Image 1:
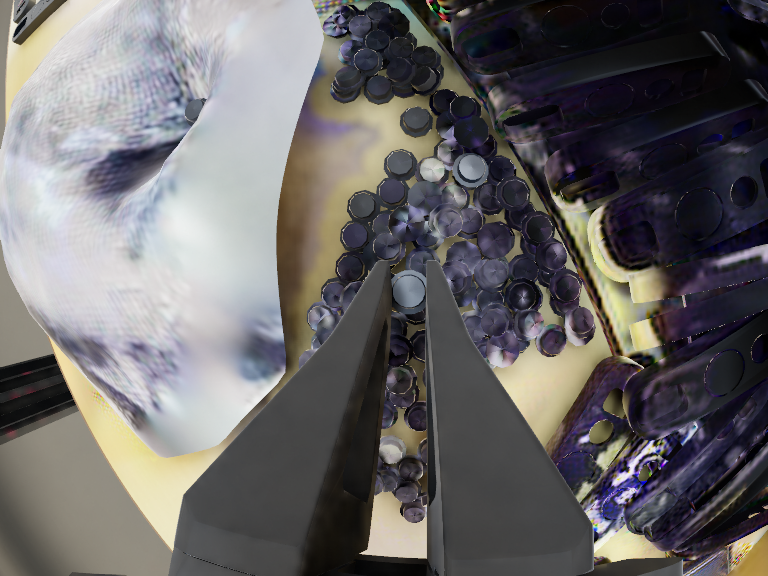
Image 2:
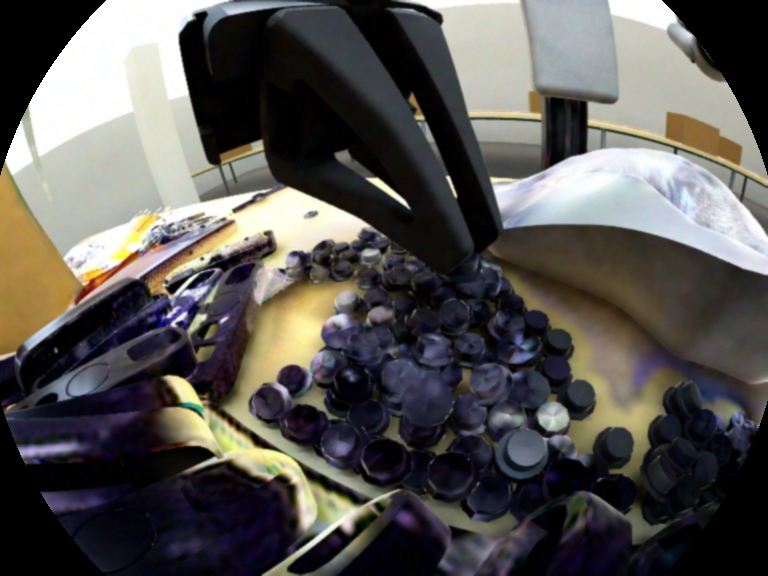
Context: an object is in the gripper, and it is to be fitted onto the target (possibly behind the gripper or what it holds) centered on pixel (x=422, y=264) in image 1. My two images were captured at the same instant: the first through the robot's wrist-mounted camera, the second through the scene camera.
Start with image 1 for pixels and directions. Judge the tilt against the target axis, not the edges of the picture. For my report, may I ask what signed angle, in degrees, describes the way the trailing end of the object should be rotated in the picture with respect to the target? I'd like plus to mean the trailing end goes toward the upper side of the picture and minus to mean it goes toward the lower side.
-7°

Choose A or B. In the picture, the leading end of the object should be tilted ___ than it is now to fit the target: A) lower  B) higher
B

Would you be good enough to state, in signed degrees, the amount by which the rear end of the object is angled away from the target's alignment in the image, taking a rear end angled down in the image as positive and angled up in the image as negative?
-7°

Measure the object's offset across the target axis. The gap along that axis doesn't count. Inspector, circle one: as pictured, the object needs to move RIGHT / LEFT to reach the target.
Right

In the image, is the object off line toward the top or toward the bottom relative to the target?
Toward the bottom
